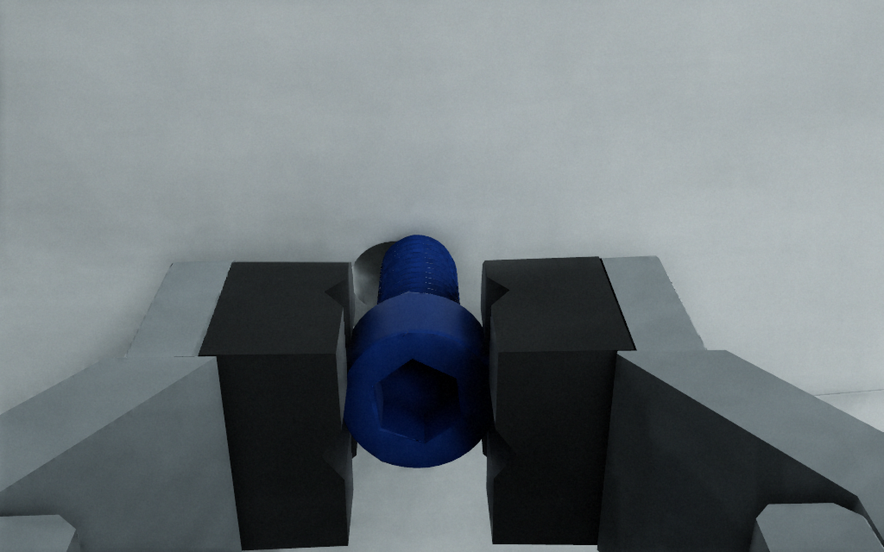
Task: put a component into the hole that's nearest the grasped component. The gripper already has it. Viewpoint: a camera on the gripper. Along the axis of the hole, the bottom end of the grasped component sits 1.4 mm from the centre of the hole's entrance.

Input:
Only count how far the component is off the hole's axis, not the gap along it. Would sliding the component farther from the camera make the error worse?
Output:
No
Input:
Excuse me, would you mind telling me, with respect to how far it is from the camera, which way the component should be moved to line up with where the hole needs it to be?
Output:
Farther from the camera
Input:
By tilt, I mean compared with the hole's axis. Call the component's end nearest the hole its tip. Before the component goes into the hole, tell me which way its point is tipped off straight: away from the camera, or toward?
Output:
Away
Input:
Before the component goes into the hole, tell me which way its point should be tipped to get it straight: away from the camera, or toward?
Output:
Toward
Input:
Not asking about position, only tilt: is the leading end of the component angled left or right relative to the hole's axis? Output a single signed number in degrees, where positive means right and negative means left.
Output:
4.4
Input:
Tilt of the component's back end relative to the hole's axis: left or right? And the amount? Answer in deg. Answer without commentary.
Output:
4.4° left
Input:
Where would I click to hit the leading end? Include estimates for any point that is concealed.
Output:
[418, 270]
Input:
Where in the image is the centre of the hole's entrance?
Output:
[392, 277]
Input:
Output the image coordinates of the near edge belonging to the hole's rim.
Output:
[386, 243]
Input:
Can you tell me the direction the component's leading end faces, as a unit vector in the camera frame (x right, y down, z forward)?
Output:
[-0.02, -0.38, 0.93]
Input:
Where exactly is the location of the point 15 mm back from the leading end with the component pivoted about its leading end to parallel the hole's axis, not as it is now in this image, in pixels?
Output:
[436, 361]
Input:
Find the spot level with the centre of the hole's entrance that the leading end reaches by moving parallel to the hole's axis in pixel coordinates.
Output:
[417, 263]
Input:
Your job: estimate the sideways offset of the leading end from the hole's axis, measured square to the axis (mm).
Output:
3
